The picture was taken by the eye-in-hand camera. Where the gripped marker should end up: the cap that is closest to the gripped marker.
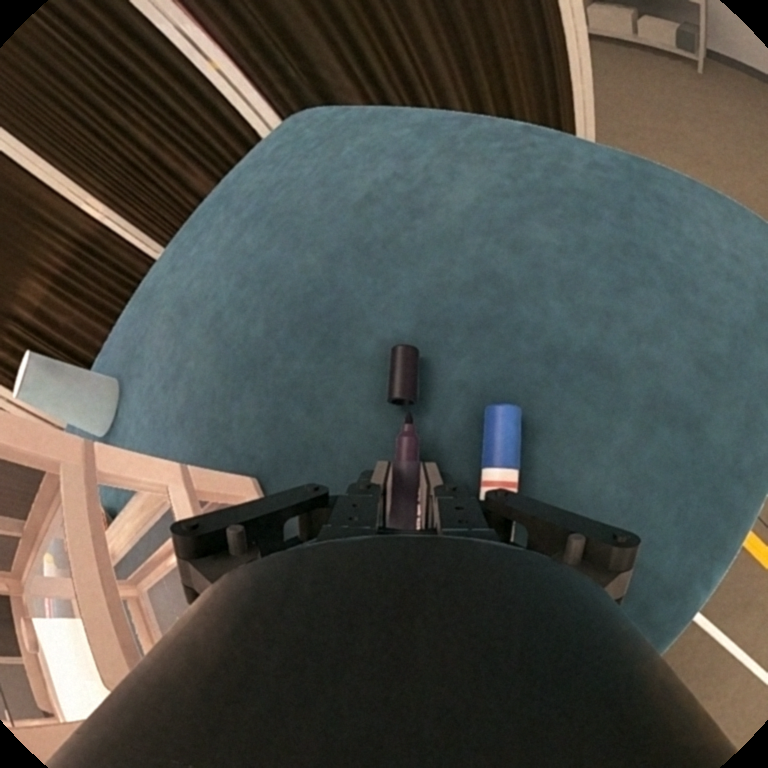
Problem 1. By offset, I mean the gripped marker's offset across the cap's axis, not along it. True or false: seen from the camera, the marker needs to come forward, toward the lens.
False

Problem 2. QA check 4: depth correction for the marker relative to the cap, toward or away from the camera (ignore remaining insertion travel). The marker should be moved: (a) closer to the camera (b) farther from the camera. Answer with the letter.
b

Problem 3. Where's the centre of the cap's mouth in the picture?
(402, 402)

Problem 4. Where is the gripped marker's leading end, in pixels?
(409, 412)

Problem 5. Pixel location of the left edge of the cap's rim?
(391, 401)

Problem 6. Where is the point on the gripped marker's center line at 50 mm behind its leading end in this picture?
(404, 509)

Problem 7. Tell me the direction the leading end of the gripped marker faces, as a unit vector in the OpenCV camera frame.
[0.06, -0.96, 0.27]

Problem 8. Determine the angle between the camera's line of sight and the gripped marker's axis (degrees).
79°

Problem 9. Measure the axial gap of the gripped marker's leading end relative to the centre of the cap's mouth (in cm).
0.8 cm

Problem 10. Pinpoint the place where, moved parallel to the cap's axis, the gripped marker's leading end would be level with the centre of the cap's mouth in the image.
(409, 397)
